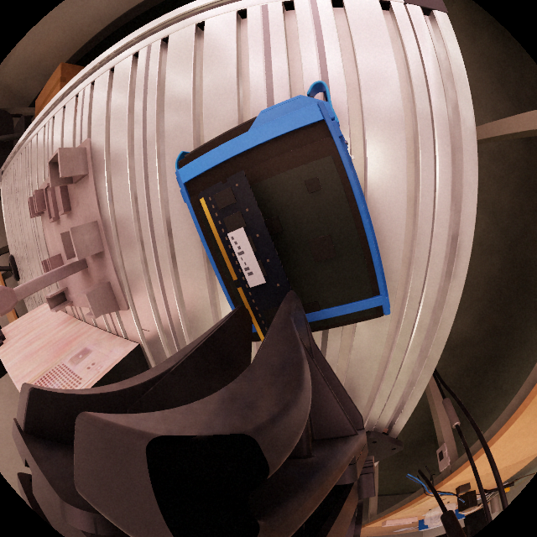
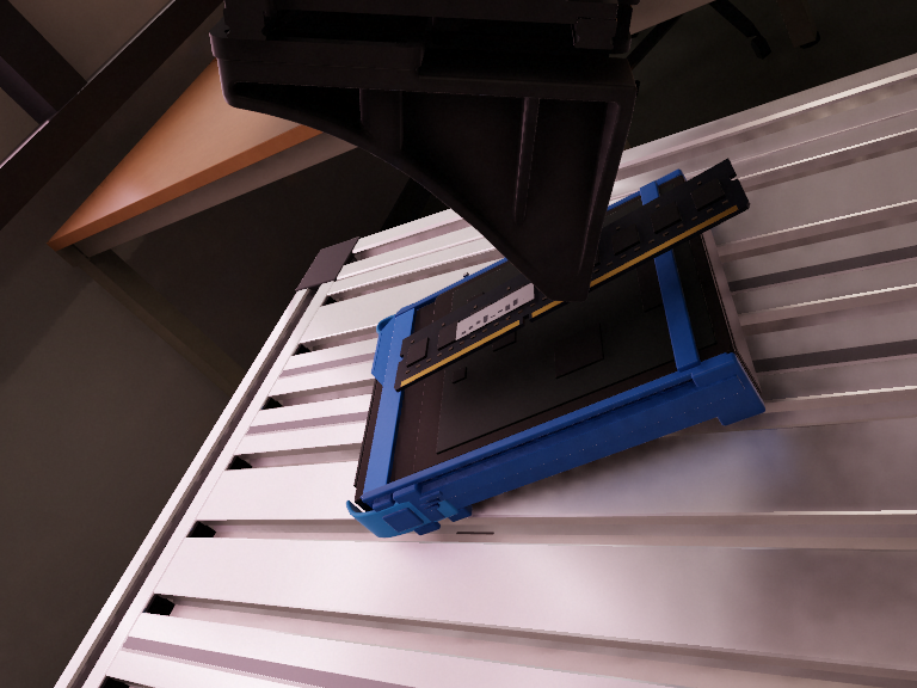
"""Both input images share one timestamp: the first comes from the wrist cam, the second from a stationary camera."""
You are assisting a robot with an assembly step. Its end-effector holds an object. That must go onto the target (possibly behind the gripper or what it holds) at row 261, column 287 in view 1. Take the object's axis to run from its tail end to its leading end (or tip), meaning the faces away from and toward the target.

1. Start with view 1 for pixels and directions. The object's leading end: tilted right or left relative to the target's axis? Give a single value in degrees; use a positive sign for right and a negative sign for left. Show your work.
Leading end at (266, 291)
10 mm back along its center line: (261, 298)
If it were straight, that would be at (261, 299)
The difference has a component of 0.5 px right
At about 1.8 px/mm, that's 0.5 / 1.8 = 0.3 mm
Its tail end leans asin(0.3 / 10) = 2° that way, so its leading end points left
Final answer: -2
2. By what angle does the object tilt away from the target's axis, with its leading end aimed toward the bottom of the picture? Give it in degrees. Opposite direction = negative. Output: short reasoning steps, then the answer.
Leading end at (266, 291)
10 mm back along its center line: (261, 298)
If it were straight, that would be at (261, 299)
The difference has a component of 0.9 px toward the top of the picture
At about 1.65 px/mm, that's 0.9 / 1.65 = 0.5 mm
Its tail end leans asin(0.5 / 10) = 3° that way, so its leading end points toward the bottom of the picture
Final answer: 3
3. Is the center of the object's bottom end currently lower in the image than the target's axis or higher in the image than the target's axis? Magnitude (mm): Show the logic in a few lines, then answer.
Leading end at (266, 291), target at (287, 261)
Gap along the axis ≈ 19.2 mm
Pushed straight on, it lands at (274, 279)
Its miss has a component of 19.1 px toward the bottom of the picture
Scale that way ≈ 1.48 px/mm
Offset = 19.1 / 1.48 = 12.9 mm
Final answer: lower, 12.9 mm
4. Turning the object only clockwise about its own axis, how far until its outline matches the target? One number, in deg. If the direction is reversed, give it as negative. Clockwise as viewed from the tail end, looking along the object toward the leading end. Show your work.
Across its leading end, its midline runs from (220, 182) to (303, 377)
Matched to the target, that would run from (224, 180) to (300, 377)
So it's rolled about 2° counterclockwise
Final answer: 2
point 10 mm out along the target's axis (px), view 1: (284, 266)
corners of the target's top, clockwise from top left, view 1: (191, 212), (341, 151), (385, 312), (247, 340)
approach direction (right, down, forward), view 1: [0.26, -0.33, 0.91]
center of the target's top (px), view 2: (558, 310)
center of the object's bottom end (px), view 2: (554, 286)
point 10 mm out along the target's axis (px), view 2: (544, 292)
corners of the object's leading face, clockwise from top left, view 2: (406, 343), (731, 163), (753, 210), (397, 395)
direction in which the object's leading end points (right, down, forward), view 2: [0.59, 0.65, 0.48]
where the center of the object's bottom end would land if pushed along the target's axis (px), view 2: (581, 323)
